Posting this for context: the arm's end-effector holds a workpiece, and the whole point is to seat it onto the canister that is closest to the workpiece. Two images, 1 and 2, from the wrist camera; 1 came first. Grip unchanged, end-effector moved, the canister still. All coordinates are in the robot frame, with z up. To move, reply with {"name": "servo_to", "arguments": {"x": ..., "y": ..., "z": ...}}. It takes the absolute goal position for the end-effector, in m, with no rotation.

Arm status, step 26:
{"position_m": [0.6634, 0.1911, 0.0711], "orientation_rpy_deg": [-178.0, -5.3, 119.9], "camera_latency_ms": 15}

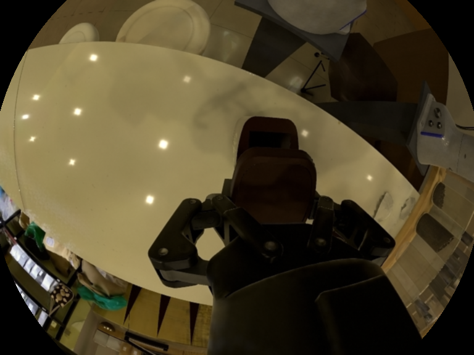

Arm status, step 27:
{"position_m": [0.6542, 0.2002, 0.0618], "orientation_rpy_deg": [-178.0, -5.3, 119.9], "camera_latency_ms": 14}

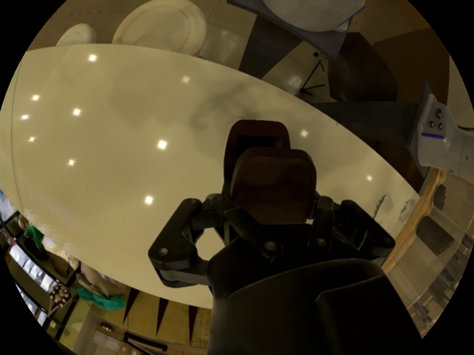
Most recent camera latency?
14 ms

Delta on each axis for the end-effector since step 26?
[-0.0092, 0.0091, -0.0093]

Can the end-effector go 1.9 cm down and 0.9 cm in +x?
{"name": "servo_to", "arguments": {"x": 0.6632, "y": 0.2002, "z": 0.0428}}
